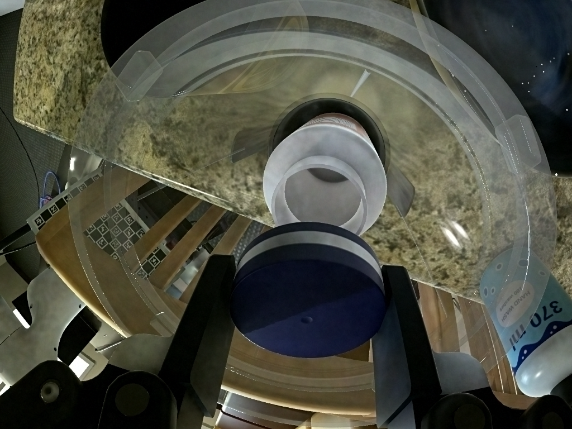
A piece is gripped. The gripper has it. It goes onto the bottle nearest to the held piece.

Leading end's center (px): x=308, y=282
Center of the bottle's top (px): x=318, y=211
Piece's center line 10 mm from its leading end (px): x=307, y=309
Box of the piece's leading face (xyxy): [237, 220, 380, 324]
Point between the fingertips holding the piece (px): x=308, y=284
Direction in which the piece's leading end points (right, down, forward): [0.09, -0.50, 0.86]
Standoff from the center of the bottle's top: 21 mm
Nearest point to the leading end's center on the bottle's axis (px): x=309, y=246
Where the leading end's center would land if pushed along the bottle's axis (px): x=317, y=242
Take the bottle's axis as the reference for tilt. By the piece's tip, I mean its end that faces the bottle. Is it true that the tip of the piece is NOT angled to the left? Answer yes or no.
no
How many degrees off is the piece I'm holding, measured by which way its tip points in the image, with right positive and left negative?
-8°
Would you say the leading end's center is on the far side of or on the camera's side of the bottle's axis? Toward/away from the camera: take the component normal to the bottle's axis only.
Far side
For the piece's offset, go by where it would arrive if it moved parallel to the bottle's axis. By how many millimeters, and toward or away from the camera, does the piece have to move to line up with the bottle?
12 mm toward the camera.
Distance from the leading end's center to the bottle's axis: 12 mm
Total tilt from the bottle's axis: 8°
